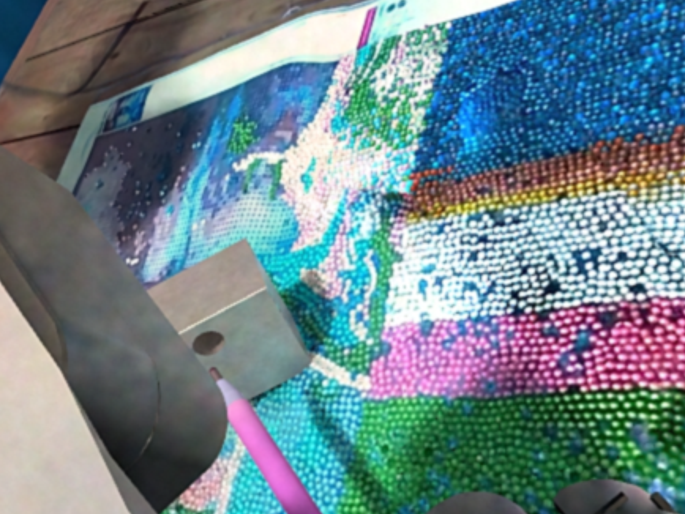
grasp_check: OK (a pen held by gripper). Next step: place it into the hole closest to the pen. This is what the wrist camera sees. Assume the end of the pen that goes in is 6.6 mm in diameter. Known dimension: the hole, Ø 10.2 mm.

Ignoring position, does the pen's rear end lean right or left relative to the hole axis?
right
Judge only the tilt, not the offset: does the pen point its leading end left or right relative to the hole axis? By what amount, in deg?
11 degrees left
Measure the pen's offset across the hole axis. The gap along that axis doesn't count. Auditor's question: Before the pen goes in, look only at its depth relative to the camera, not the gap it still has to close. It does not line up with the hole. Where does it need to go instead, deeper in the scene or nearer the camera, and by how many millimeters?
Deeper in the scene, 8.1 mm
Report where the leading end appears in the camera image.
(212, 370)
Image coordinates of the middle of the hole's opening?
(208, 343)
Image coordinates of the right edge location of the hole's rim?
(224, 338)
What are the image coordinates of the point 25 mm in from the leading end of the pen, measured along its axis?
(250, 430)
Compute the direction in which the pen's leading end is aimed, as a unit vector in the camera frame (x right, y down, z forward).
[-0.50, -0.67, 0.55]
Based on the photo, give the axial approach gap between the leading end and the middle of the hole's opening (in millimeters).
18.7
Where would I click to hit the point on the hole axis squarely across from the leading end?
(222, 386)
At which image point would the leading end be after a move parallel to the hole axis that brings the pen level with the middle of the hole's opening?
(198, 326)
